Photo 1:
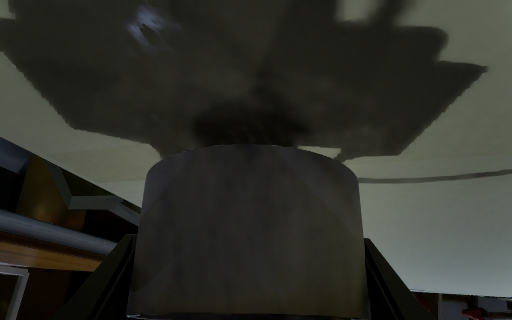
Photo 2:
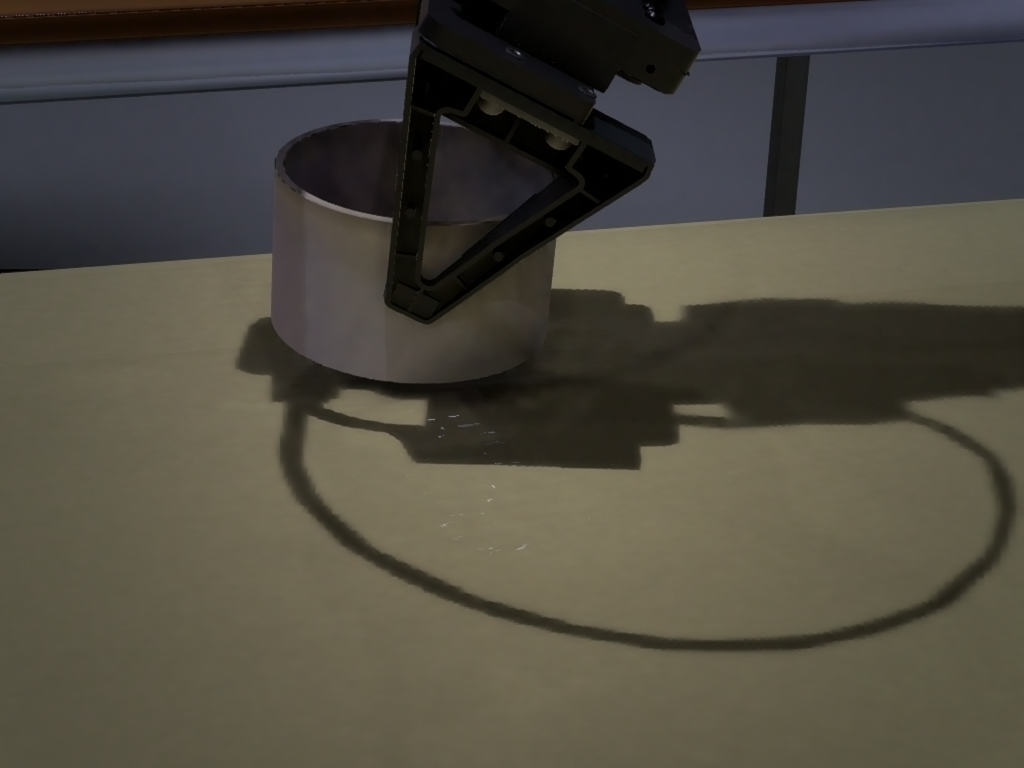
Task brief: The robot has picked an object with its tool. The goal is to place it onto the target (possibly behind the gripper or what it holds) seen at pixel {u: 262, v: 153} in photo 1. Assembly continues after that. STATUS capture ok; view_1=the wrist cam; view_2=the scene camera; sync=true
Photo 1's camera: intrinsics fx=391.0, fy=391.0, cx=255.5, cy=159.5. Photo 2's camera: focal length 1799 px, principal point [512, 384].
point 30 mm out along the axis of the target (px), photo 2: [389, 285]
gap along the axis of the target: 1.83 cm
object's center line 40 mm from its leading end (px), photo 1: [249, 295]
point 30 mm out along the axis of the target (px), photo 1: [257, 222]
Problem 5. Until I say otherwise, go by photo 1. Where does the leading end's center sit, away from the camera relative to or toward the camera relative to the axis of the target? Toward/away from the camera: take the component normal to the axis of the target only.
toward
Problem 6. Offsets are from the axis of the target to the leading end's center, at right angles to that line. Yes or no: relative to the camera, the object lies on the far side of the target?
No
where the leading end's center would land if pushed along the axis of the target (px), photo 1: [255, 147]
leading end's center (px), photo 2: [409, 319]
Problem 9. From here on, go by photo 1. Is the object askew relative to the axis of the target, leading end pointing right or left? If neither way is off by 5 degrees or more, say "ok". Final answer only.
ok
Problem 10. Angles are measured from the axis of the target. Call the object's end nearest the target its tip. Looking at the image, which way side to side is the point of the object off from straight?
Left
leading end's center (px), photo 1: [252, 189]
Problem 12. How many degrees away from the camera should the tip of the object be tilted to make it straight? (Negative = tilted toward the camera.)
-3°
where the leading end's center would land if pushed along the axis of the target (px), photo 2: [409, 375]
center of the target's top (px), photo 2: [389, 378]
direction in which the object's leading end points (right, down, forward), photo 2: [-0.08, 0.88, 0.46]
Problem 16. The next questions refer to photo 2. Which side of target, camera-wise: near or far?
Far.
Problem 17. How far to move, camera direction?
2.8 mm toward the camera.
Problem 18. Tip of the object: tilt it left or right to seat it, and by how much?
Right by 3°
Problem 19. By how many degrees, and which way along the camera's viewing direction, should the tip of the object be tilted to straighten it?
3° toward the camera
